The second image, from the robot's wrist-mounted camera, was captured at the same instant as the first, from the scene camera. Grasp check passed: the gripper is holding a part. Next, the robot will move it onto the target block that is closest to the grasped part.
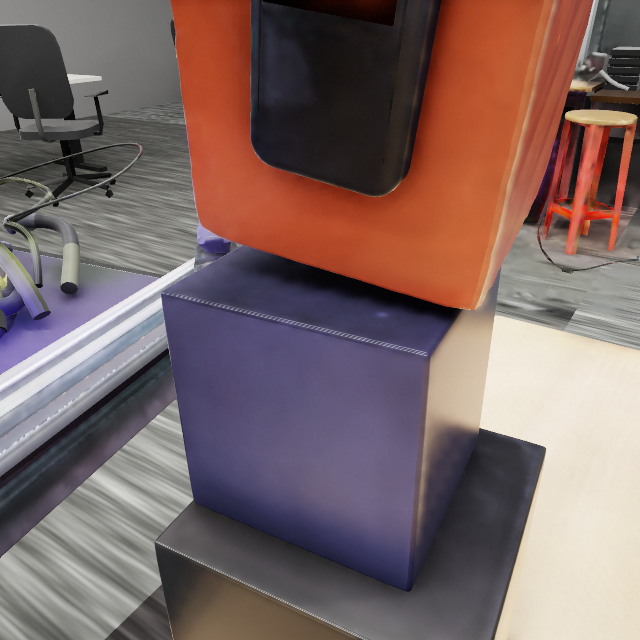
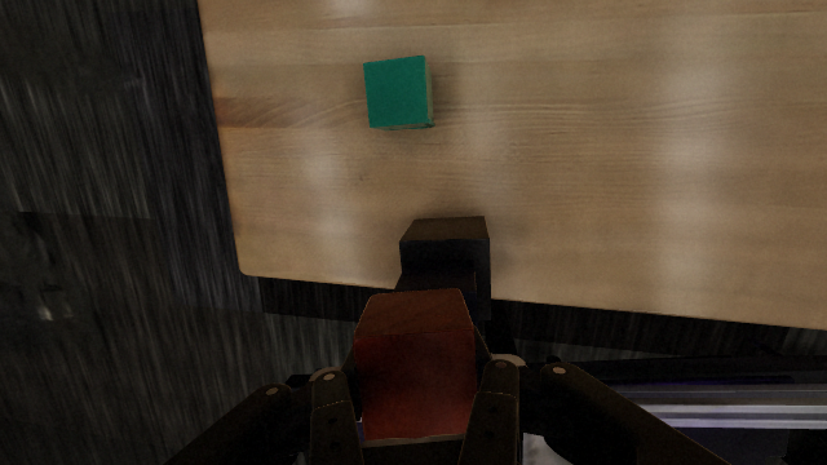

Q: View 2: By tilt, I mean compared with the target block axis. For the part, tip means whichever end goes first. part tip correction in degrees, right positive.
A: 7
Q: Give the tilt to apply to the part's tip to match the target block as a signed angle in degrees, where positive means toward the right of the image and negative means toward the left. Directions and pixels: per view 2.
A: +7°
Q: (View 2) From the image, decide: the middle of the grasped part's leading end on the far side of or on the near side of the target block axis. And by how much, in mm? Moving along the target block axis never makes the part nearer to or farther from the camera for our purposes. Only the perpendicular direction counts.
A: 1.5 mm to the near side
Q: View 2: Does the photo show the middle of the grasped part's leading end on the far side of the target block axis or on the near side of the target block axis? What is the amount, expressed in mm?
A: 1.5 mm to the near side
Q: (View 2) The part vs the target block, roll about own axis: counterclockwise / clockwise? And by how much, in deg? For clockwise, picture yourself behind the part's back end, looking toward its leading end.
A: 1° counterclockwise
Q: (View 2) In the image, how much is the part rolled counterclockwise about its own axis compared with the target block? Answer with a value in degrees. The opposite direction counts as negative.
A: 1
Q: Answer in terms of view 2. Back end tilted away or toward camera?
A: toward
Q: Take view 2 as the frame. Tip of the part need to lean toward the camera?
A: Yes
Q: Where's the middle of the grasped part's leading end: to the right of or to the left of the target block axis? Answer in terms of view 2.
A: Left
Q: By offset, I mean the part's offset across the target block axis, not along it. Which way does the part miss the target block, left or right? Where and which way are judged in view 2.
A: left
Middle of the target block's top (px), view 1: (345, 265)
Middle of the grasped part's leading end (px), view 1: (382, 209)
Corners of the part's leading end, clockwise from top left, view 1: (196, 233), (323, 140), (542, 188), (477, 320)
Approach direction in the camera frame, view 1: [0.02, 0.89, 0.46]
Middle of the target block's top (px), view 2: (435, 329)
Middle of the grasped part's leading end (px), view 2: (418, 332)
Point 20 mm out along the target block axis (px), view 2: (432, 350)
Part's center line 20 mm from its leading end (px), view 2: (418, 351)
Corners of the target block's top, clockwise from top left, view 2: (391, 292), (476, 292), (478, 365), (399, 362)
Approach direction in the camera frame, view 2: [0.16, -0.28, 0.95]
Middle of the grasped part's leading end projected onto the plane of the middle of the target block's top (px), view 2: (421, 323)
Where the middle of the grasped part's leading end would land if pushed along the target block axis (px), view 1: (381, 253)
